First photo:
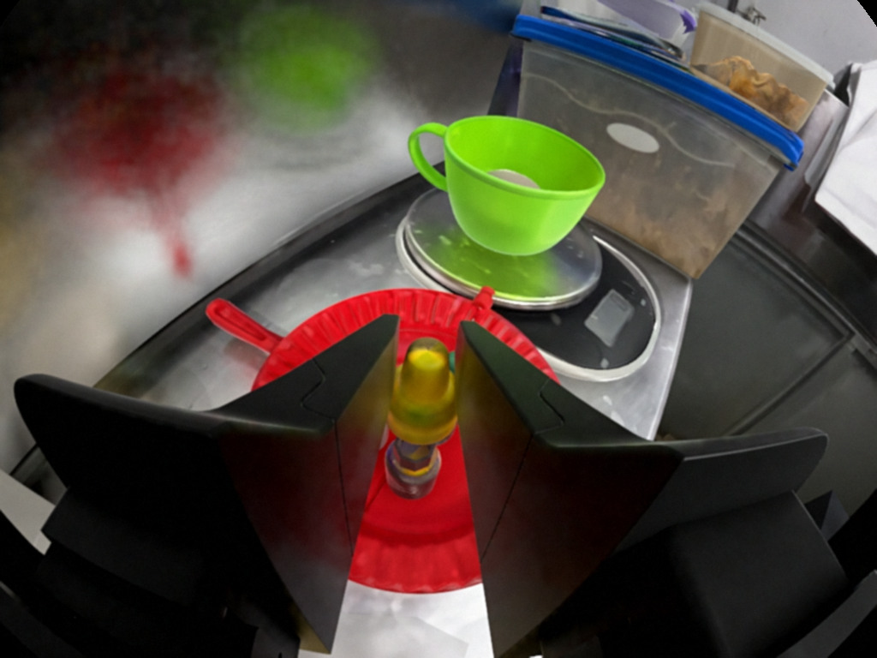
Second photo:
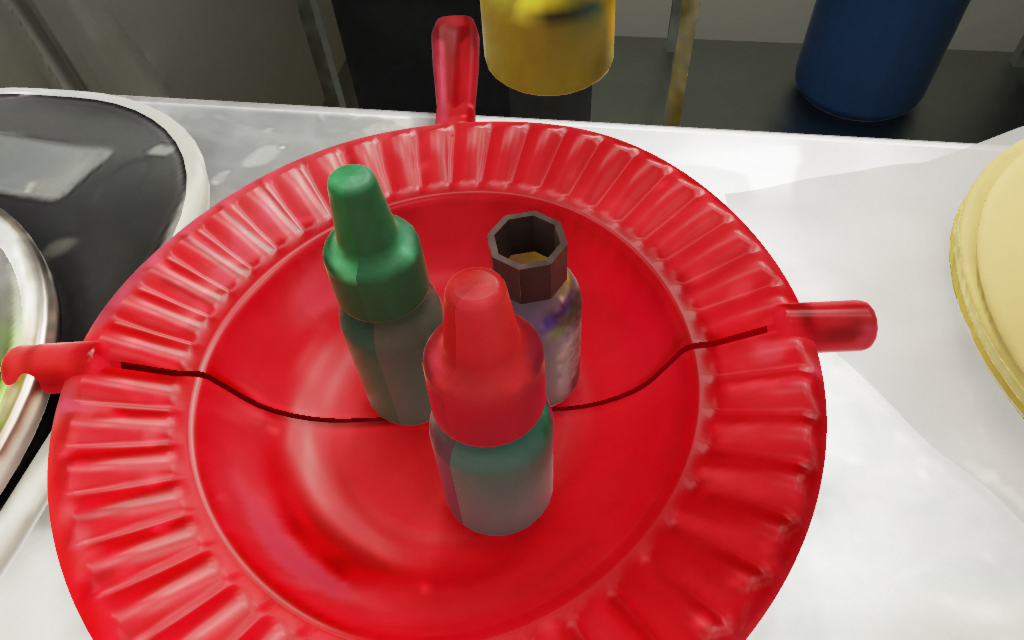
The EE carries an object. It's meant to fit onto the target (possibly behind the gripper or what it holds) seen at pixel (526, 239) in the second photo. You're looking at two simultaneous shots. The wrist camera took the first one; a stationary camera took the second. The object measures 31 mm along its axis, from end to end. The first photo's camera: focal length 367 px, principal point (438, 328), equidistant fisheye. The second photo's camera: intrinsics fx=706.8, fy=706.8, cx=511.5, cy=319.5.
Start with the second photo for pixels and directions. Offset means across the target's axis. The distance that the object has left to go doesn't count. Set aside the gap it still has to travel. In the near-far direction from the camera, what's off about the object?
It's too far from the camera.
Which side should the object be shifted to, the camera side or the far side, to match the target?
The camera side, 2.5 mm.
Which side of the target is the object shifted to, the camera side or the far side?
The far side, 2.5 mm.
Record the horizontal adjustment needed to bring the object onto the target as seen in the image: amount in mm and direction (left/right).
4.8 mm left
